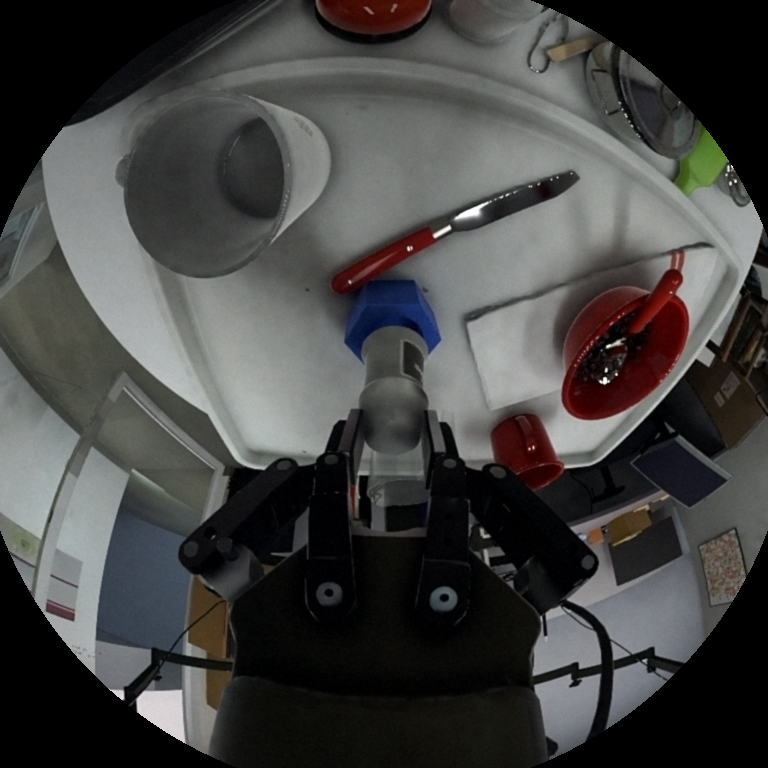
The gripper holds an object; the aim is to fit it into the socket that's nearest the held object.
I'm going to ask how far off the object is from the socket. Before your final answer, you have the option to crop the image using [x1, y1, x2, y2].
[250, 290, 490, 530]
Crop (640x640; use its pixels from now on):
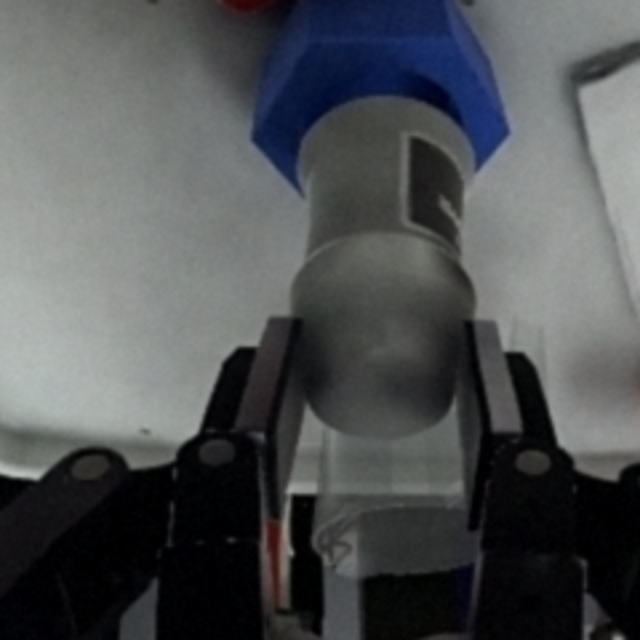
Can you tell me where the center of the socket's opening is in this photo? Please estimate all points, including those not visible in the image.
(381, 136)
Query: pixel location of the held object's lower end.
(386, 167)
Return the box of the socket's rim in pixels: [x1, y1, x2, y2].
[299, 67, 463, 197]
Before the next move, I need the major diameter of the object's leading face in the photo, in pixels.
176 px
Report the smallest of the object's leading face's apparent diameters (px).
137 px
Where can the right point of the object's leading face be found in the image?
(474, 165)
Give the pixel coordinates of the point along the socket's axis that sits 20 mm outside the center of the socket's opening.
(384, 185)
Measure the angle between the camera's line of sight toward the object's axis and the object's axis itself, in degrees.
39 degrees
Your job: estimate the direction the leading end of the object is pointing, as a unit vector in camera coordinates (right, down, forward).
[0.05, -0.71, 0.70]
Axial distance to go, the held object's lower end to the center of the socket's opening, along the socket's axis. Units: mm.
18.8 mm
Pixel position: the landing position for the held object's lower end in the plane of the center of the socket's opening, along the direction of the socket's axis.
(383, 122)
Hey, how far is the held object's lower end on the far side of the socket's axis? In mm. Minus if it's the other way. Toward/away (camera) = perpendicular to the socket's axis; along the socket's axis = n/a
-4.8
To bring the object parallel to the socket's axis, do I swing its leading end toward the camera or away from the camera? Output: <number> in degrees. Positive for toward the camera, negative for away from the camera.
+1
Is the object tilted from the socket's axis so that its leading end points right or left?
right
